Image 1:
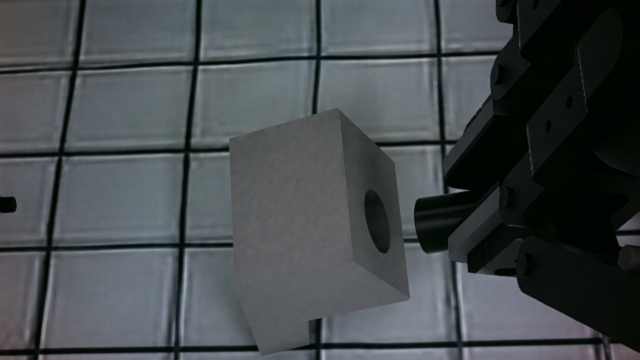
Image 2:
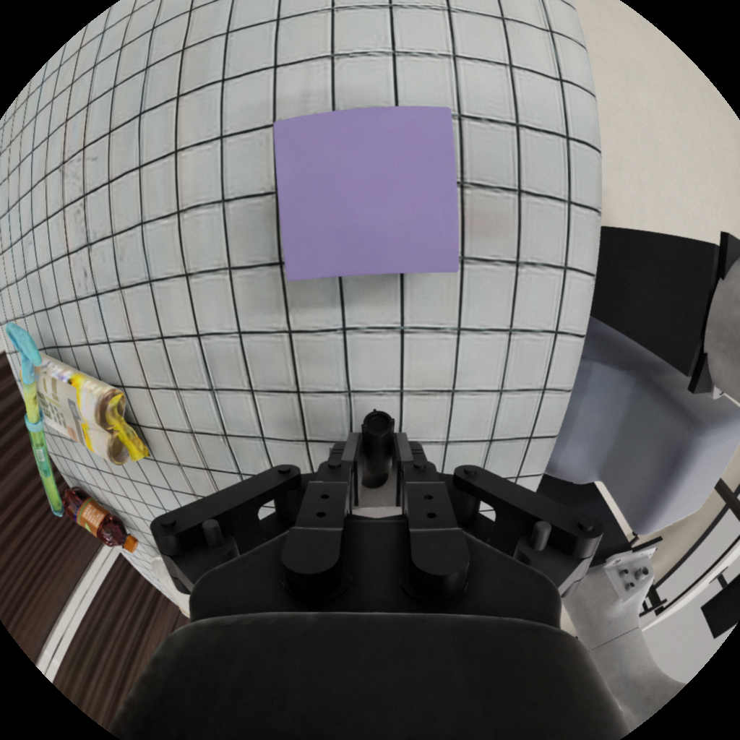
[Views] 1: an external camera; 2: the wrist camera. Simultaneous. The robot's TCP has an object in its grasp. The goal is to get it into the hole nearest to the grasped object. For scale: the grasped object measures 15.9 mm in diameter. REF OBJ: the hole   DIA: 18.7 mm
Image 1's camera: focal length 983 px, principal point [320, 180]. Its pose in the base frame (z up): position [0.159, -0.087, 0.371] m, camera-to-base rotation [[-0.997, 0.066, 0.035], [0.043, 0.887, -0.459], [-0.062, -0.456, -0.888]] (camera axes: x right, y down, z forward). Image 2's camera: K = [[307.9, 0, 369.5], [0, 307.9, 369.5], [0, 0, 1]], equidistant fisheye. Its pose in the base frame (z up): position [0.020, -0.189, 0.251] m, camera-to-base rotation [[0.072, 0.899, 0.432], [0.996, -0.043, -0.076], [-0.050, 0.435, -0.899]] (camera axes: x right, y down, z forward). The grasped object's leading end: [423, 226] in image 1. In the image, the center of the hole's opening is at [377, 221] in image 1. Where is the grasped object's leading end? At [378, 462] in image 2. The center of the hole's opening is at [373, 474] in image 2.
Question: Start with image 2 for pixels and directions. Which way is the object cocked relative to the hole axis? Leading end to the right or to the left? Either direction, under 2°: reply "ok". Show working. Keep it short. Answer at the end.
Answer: Leading end at [378, 462]
30 mm back along its center line: [378, 435]
If it were straight, that would be at [374, 436]
The difference has a component of 4.1 px to the right
At about 2.06 px/mm, that's 4.1 / 2.06 = 2.0 mm
Its rear end leans asin(2.0 / 30) = 4° that way, so its leading end points to the left
Answer: Left
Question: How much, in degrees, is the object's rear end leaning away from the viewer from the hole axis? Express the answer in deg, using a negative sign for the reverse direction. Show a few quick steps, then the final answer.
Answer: Leading end at [378, 462]
30 mm back along its center line: [378, 435]
If it were straight, that would be at [374, 436]
The difference has a component of 0.3 px away from the viewer
At about 1.77 px/mm, that's 0.3 / 1.77 = 0.2 mm
Its rear end leans asin(0.2 / 30) = 0° that way
Answer: 0
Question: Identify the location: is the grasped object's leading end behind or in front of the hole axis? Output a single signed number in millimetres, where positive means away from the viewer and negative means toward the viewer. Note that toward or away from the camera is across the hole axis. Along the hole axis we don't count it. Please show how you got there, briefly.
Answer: Image 2: leading end at [378, 462], hole at [373, 474]
Image 1: leading end at [423, 226], hole at [377, 221]
Let g be the gap along the axis, d the offset away from image 2's camera, and s the offset to the right in image 2
s ≈ 4.1 mm
In image 2 it looks 6.0 mm out along the axis: 0.39 g + 0.92 d - 0.03 s = 6.0
In image 1 it looks 12.0 mm out along the axis: 0.95 g + 0.31 d - 0.09 s = 12.0
Solving: g = 12.6 mm, d = 1.3 mm
Answer: 1.3
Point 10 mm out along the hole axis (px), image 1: [410, 213]
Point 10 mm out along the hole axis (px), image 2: [371, 467]
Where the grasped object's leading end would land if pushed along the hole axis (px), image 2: [379, 471]
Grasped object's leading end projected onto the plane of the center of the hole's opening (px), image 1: [381, 235]
